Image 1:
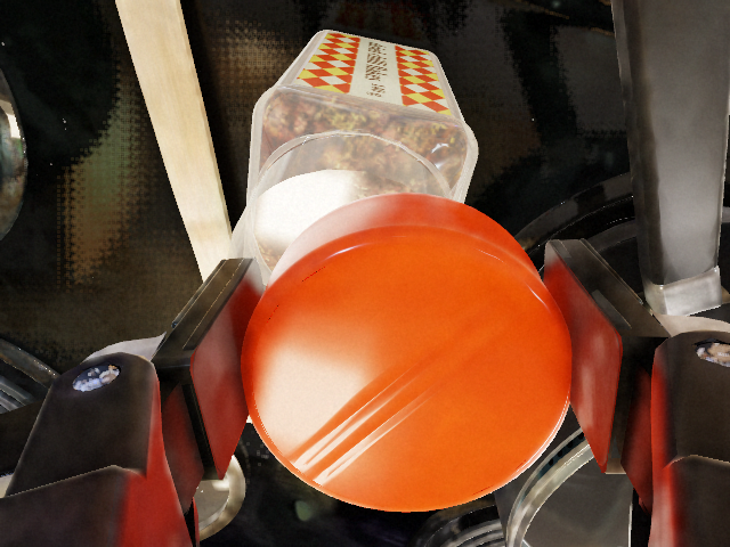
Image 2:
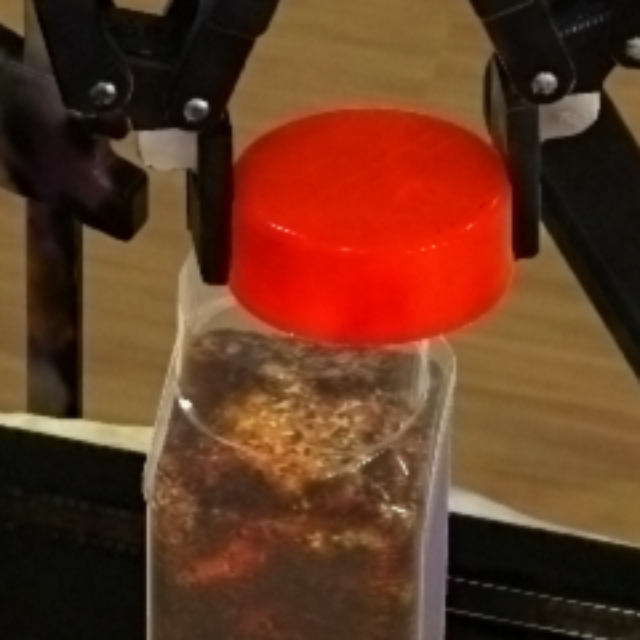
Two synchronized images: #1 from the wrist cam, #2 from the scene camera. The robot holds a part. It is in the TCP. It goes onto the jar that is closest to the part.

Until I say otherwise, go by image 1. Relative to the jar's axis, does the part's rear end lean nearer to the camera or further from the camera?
Nearer

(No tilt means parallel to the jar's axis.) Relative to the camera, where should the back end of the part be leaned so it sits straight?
Away from the camera

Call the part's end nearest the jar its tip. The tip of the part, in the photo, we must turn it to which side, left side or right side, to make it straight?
left

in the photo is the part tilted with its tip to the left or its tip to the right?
right

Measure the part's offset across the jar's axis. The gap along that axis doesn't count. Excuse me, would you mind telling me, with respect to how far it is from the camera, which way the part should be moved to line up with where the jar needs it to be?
Nearer the camera

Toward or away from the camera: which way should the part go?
Toward the camera

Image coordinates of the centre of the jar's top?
(344, 280)

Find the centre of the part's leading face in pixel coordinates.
(402, 329)

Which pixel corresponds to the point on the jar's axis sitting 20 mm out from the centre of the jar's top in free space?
(337, 341)

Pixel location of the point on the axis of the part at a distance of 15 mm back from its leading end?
(403, 368)

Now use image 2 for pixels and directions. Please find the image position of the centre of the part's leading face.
(369, 269)

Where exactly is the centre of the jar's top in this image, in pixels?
(304, 290)

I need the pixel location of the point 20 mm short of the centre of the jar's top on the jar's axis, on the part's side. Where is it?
(307, 216)

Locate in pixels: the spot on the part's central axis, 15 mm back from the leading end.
(368, 205)

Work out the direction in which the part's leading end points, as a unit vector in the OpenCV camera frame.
[0.02, 0.86, 0.51]

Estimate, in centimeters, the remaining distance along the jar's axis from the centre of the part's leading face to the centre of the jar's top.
1.03 cm

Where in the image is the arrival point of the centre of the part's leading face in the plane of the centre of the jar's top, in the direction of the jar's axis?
(367, 307)

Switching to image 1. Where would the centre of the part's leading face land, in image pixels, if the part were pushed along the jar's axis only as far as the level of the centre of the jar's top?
(400, 300)

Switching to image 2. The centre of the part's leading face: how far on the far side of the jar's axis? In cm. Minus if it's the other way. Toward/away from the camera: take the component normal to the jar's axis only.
-0.42

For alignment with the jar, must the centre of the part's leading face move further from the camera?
Yes
